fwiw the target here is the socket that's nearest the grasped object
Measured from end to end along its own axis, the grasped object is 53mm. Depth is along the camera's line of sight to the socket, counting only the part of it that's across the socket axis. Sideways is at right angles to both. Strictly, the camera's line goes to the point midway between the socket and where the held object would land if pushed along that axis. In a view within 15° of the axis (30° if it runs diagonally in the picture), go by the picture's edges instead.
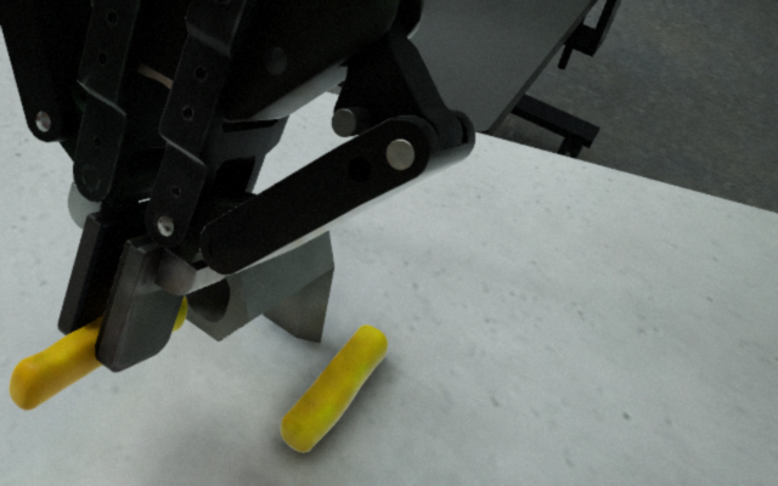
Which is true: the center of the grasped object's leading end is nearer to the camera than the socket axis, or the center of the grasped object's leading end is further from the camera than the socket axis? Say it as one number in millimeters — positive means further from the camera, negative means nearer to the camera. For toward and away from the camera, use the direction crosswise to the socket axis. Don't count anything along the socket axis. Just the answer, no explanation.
9.3
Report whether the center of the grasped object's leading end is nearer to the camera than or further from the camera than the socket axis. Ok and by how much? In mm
9.3 mm further
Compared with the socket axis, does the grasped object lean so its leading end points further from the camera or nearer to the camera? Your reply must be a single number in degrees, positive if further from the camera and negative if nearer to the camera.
-0.1
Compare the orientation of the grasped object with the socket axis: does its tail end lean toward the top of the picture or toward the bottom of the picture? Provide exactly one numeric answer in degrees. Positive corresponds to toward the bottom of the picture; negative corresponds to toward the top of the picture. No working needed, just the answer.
-1.0
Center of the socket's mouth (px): (207, 292)
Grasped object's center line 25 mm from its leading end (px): (110, 340)
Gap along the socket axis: 3.8 mm
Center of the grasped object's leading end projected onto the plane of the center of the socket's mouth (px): (186, 299)
